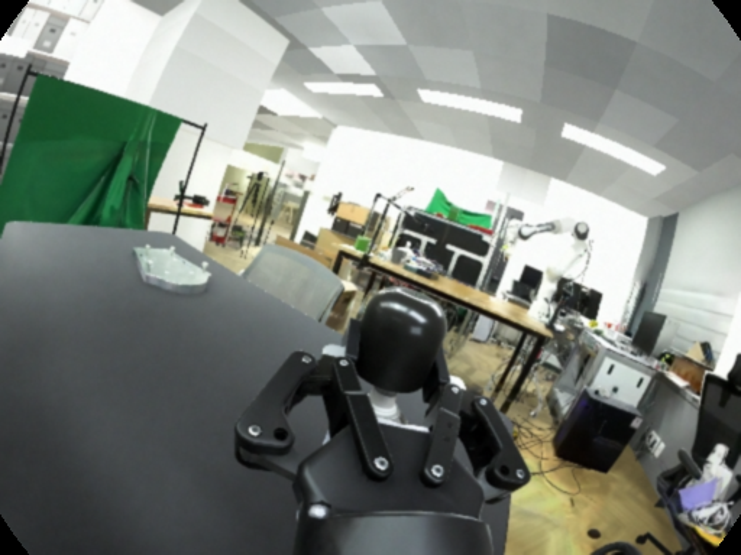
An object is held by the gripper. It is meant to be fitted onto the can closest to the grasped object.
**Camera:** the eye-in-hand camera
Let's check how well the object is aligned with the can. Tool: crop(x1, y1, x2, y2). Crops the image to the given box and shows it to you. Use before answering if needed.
crop(300, 260, 480, 440)
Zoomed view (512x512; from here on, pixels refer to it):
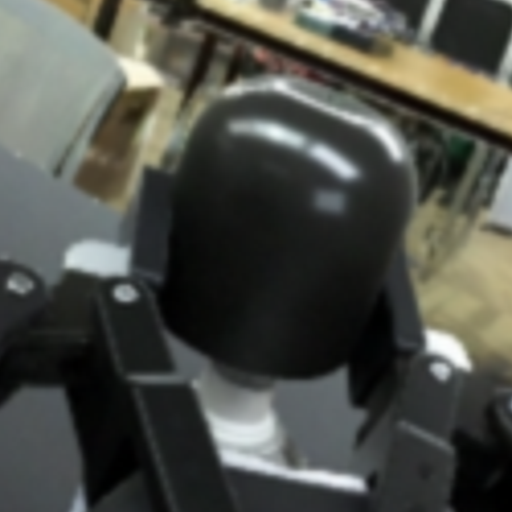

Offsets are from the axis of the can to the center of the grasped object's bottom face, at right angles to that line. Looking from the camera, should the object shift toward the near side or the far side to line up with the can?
Near side

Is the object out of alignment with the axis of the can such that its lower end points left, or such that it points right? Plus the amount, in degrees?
0.7° left

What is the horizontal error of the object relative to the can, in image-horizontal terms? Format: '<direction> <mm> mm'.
left 5.1 mm

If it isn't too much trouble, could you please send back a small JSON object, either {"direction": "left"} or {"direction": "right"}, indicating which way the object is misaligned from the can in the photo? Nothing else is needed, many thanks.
{"direction": "left"}

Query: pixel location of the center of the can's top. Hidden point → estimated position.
(244, 369)

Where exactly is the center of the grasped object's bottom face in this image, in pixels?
(245, 309)

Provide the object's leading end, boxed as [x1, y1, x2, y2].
[135, 249, 350, 380]

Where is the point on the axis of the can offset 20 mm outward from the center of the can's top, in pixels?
(275, 295)

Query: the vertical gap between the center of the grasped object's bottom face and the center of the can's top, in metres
0.0119

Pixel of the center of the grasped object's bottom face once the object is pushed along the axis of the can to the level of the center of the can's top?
(227, 352)
